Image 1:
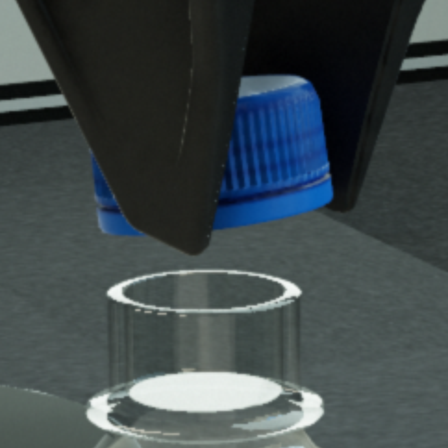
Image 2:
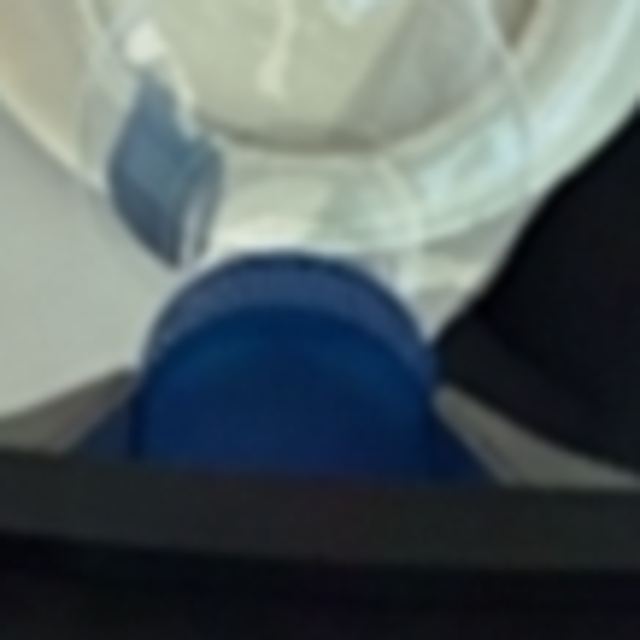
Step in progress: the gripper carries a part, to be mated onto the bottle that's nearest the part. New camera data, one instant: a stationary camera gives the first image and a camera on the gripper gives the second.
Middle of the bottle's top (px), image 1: x=203, y=290
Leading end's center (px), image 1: x=216, y=213
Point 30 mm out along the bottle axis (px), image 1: x=201, y=74
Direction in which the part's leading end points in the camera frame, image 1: [0.13, 0.97, 0.19]
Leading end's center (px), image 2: x=287, y=381
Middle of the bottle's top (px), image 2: x=291, y=310
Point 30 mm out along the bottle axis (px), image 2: x=279, y=471
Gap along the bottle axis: 11.1 mm
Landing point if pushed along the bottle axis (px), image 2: x=291, y=326
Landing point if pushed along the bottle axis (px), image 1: x=217, y=292
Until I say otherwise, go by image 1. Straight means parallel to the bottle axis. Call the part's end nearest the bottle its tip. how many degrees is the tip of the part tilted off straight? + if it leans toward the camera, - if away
+4°
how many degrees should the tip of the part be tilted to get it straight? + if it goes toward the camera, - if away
-4°
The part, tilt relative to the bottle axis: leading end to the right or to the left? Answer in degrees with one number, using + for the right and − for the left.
7
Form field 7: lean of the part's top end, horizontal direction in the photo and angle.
Left, 7°
